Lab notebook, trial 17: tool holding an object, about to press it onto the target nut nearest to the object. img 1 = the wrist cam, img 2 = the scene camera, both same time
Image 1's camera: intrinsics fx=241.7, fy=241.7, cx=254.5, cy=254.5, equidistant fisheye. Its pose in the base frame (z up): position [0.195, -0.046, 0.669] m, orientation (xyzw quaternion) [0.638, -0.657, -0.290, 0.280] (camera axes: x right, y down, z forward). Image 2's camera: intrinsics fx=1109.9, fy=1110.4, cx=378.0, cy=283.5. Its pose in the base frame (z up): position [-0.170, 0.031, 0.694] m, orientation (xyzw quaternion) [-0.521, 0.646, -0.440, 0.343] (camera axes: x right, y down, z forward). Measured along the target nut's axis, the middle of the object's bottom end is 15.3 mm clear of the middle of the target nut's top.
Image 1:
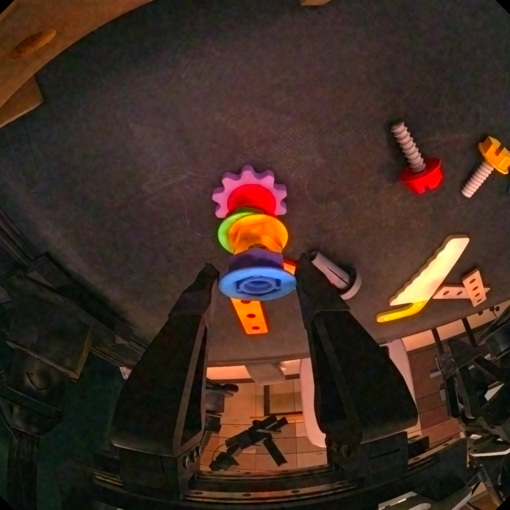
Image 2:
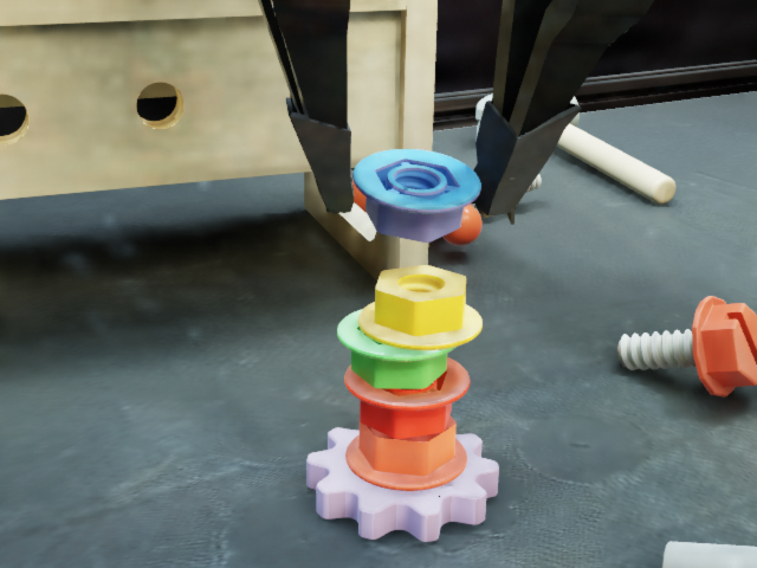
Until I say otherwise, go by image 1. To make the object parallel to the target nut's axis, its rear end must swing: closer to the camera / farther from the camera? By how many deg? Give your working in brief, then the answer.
Leading end at x=256, y=262
10 mm back along its center line: x=257, y=282
If it were straight, that would be at x=256, y=280
The difference has a component of 2.6 px farther from the camera
At about 1.34 px/mm, that's 2.6 / 1.34 = 1.9 mm
Its rear end leans asin(1.9 / 10) = 11° that way, so its leading end points closer to the camera
Final answer: 11° closer

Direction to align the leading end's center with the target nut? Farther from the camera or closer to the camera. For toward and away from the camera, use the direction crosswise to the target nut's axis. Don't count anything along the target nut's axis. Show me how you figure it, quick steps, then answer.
Image 1: leading end at x=256, y=262, target nut at x=257, y=252
Image 2: leading end at x=412, y=217, target nut at x=421, y=282
Let g be the gap along the axis, d the offset away from image 1's camera, and s the offset to the right in image 1
s ≈ -0.6 mm
In image 1 it looks 4.6 mm out along the axis: 0.73 g + 0.68 d = 4.6
In image 2 it looks 17.6 mm out along the axis: 0.93 g - 0.36 d + 0.09 s = 17.6
Solving: g = 15.3 mm, d = -9.6 mm
Final answer: farther

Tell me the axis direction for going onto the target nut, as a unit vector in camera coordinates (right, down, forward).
[0.00, -0.74, 0.68]

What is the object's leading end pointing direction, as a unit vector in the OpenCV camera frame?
[-0.03, -0.85, 0.52]

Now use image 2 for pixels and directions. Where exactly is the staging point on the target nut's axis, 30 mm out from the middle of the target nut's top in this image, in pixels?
x=424, y=176

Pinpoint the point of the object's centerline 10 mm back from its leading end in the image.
x=416, y=185

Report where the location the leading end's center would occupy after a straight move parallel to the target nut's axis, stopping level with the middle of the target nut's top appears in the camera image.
x=411, y=269

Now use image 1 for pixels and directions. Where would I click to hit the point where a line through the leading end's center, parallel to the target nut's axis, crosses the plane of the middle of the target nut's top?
x=256, y=239
